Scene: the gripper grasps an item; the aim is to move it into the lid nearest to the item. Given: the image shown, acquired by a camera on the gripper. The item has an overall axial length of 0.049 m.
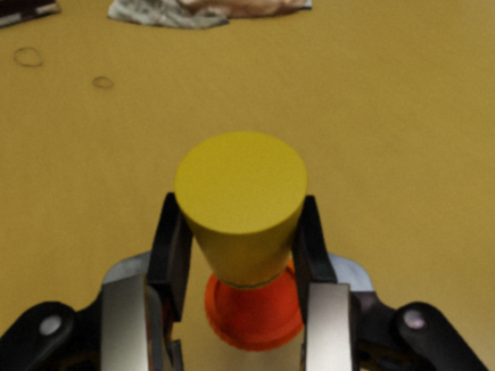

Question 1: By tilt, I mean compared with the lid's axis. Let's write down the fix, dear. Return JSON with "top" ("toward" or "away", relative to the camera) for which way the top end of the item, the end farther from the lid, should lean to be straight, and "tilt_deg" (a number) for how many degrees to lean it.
{"top": "away", "tilt_deg": 7}
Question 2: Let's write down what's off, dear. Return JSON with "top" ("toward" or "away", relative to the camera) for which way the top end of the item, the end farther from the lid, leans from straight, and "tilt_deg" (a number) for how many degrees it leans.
{"top": "toward", "tilt_deg": 7}
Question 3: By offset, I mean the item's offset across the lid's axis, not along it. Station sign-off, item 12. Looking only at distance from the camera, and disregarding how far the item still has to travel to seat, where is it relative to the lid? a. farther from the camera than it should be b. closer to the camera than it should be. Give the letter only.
a
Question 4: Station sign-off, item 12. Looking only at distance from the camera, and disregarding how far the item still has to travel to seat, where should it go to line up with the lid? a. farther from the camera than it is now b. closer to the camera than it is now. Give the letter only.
b
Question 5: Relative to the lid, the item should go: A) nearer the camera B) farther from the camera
A
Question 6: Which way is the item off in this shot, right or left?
It's off to the left.
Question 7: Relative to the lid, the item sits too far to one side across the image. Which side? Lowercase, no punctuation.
left
